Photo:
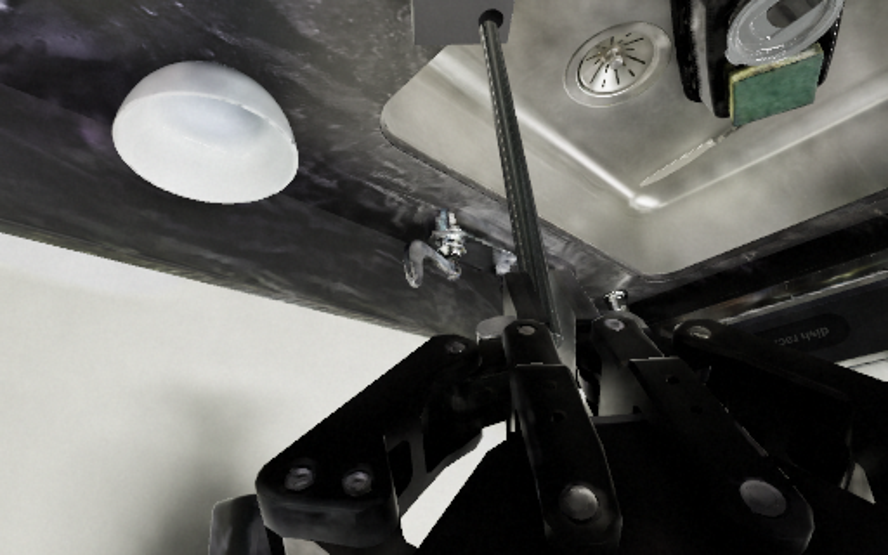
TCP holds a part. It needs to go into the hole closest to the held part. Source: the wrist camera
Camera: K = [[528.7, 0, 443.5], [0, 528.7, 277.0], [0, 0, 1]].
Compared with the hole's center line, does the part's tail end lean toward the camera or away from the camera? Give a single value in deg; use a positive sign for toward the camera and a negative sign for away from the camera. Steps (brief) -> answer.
Leading end at [488, 29]
50 mm back along its center line: [496, 74]
If it were straight, that would be at [499, 95]
The difference has a component of 18.9 px toward the camera
At about 1.47 px/mm, that's 18.9 / 1.47 = 12.9 mm
Its tail end leans asin(12.9 / 50) = 15° that way, so its leading end points away from the camera
=> 15
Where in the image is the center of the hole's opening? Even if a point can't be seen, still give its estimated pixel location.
[490, 20]
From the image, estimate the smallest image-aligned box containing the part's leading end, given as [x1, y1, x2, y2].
[479, 20, 497, 38]
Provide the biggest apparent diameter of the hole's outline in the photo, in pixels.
26 px
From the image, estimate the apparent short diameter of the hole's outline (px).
22 px
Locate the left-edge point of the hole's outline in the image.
[478, 23]
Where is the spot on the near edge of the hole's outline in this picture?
[489, 9]
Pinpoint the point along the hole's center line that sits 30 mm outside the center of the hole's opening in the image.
[497, 58]
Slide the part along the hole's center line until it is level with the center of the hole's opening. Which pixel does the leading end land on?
[487, 25]
